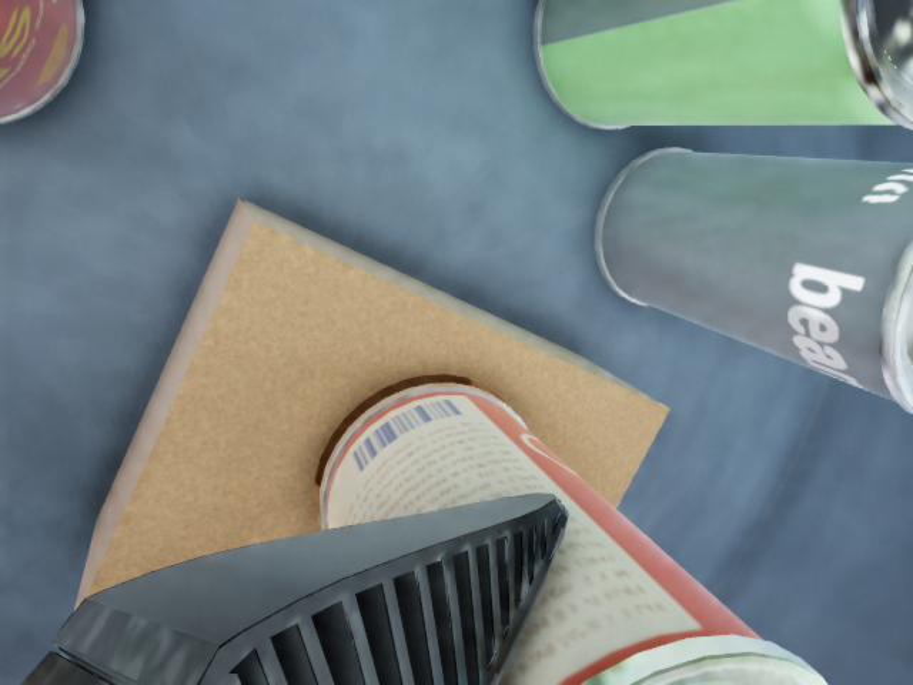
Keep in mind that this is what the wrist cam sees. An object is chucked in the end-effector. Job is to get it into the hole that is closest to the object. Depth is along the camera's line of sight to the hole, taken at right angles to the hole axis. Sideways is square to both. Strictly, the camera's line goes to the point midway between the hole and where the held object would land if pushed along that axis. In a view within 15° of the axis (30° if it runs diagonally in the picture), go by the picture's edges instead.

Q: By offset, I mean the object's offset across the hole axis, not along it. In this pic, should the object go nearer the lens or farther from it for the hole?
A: Farther

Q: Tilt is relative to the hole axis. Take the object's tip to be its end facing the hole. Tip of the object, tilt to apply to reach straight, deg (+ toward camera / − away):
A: 3°

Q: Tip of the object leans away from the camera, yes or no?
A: Yes

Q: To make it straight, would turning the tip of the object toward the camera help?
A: Yes
